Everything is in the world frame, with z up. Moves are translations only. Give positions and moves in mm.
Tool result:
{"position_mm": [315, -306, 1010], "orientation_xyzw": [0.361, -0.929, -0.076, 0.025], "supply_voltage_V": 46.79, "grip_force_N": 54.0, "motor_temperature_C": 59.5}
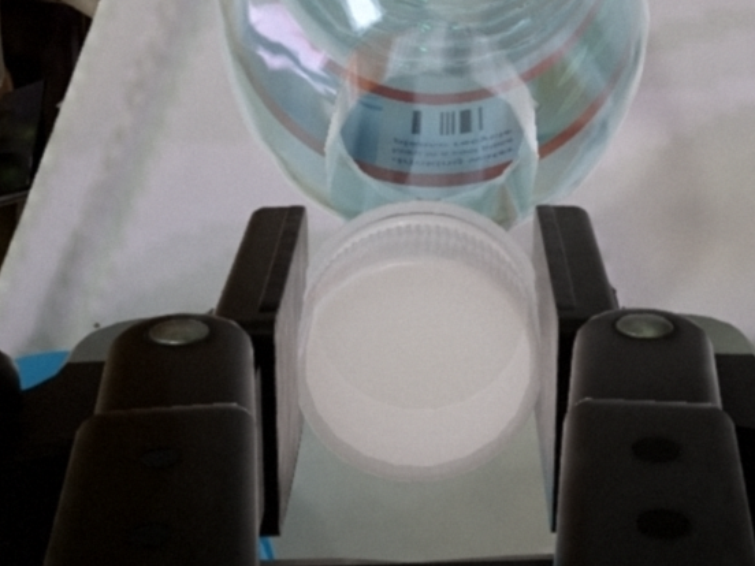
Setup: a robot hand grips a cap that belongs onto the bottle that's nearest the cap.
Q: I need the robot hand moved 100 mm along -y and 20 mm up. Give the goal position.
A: [315, -406, 1030]
